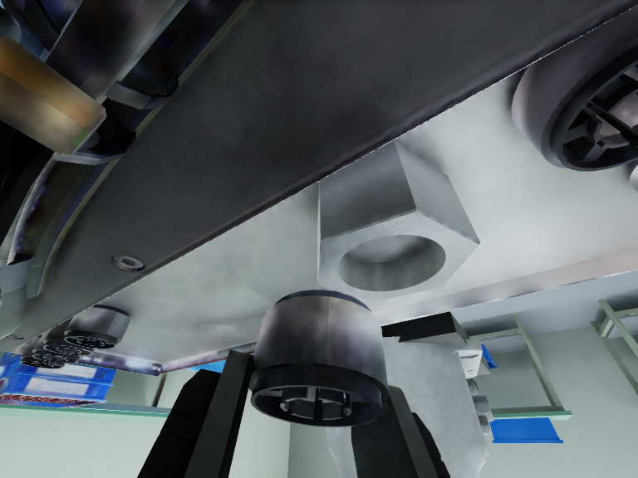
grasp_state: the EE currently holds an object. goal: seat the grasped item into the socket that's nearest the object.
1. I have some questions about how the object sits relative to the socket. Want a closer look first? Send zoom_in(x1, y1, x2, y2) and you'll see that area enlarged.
zoom_in(130, 108, 500, 478)
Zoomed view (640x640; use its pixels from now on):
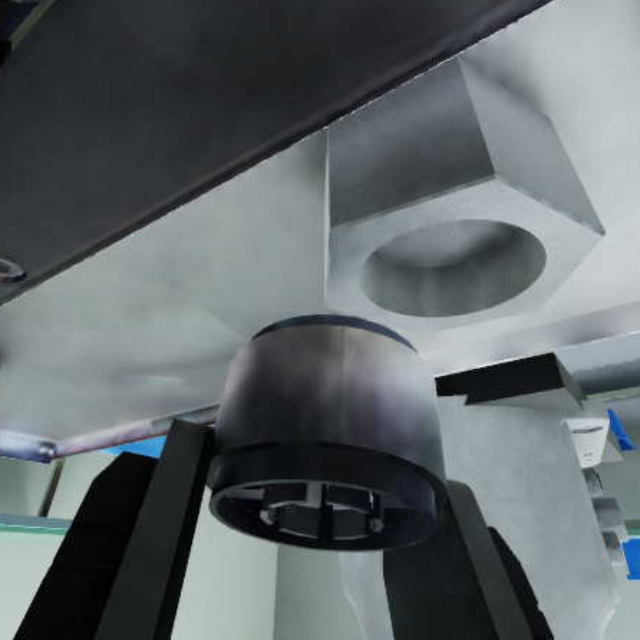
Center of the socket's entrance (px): (449, 276)
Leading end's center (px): (332, 368)
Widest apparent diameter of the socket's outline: 189 px
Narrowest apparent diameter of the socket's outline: 94 px
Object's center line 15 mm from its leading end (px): (326, 455)
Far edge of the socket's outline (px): (445, 317)
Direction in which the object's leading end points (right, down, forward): [0.08, -0.67, 0.74]
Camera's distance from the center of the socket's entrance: 9.7 cm
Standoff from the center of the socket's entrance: 19.4 mm
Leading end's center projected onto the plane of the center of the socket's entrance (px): (331, 277)
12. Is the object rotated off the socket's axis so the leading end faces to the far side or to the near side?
Far side
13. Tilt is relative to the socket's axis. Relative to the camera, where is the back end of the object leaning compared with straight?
Toward the camera
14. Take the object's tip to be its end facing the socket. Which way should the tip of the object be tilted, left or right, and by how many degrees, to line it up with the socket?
Left, 2.8 degrees
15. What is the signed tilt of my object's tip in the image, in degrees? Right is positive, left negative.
2.8°
